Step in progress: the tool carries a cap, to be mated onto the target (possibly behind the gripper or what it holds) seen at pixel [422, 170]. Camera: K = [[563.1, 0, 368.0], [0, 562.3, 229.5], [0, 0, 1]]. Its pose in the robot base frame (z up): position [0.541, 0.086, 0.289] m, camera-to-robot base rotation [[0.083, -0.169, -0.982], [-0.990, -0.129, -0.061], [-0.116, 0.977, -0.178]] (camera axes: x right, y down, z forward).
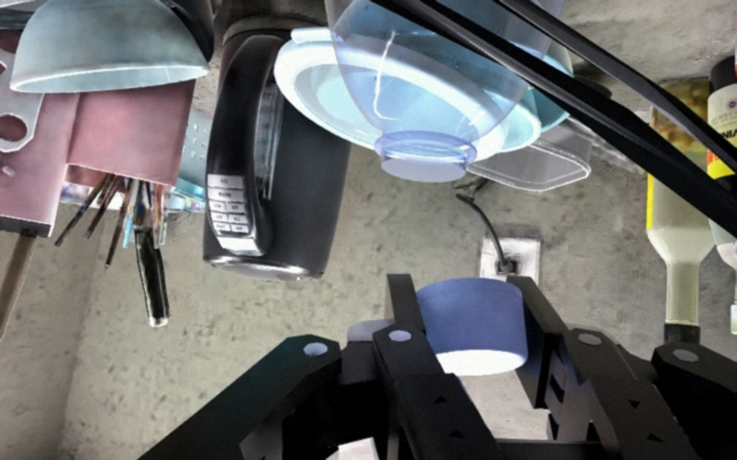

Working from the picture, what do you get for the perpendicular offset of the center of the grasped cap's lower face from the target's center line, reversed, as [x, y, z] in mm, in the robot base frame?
[-4.7, 15.1, 0.0]
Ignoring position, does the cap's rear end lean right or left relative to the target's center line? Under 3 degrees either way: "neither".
right
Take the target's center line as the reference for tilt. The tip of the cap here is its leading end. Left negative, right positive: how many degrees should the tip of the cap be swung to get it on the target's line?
8°
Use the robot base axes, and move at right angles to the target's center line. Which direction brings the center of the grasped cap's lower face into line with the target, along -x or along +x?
-x
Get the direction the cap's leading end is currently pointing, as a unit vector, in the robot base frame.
[-0.30, 0.08, -0.95]
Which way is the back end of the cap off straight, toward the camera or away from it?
Toward the camera, by 16°.
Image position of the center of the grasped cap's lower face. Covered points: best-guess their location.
(466, 297)
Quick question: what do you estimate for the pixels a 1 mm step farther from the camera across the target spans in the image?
1.0
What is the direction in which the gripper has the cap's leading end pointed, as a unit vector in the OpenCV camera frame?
[0.01, -0.89, 0.46]
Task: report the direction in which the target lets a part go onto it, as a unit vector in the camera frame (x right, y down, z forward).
[0.12, -0.98, 0.18]
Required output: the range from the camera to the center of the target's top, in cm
16.9 cm
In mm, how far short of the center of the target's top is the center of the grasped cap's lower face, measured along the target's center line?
36.3 mm
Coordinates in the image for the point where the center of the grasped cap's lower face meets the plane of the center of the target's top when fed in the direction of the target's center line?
(476, 173)
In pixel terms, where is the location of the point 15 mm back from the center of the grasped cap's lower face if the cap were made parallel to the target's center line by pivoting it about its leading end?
(461, 352)
